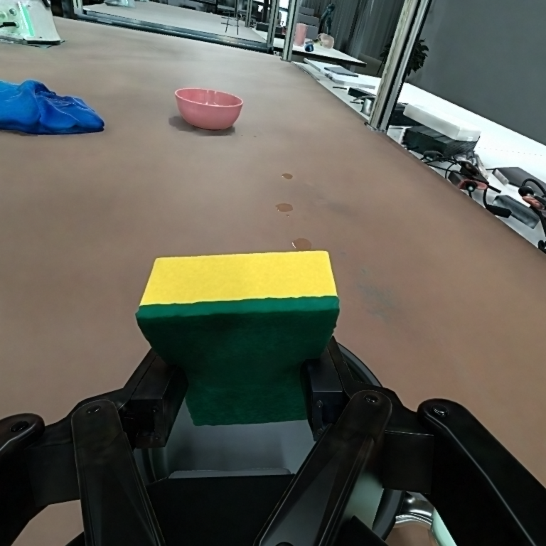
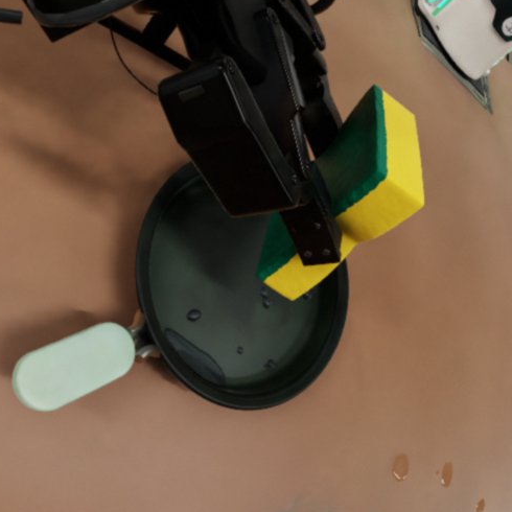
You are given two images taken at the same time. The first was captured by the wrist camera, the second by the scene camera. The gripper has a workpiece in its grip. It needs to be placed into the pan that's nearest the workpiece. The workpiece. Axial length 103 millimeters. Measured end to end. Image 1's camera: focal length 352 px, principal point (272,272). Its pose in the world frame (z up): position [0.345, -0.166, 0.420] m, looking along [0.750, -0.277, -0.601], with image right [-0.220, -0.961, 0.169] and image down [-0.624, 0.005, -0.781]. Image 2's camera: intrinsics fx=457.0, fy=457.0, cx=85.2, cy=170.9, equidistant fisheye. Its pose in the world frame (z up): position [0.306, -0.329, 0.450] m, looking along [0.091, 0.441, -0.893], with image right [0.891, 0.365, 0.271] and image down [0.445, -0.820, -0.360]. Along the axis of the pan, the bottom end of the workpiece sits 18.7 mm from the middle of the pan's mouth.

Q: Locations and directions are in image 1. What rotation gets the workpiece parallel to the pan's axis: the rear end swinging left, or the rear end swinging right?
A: right

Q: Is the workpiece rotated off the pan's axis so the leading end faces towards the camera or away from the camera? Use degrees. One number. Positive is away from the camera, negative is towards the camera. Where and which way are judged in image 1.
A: +12

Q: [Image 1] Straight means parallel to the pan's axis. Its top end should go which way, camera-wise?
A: Away from the camera.

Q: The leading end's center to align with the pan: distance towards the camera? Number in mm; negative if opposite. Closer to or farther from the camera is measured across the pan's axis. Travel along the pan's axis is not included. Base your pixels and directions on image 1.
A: -8

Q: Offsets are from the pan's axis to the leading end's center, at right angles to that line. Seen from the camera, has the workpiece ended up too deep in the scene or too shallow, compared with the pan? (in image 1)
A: Too shallow
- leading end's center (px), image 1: (248,399)
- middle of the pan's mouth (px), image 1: (275,413)
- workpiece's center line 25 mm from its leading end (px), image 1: (245,379)
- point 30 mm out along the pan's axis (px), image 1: (284,385)
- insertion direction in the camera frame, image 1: [-0.17, 0.78, 0.60]
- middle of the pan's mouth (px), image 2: (259,275)
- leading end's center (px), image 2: (284,240)
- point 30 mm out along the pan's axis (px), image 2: (290,266)
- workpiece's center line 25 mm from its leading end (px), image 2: (309,219)
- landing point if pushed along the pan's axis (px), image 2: (266,247)
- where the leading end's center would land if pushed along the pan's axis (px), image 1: (244,417)

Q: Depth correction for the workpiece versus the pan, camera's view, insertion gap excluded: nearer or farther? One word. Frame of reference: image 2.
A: nearer

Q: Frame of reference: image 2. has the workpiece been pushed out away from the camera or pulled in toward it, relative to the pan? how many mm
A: pushed out away from the camera, 12 mm
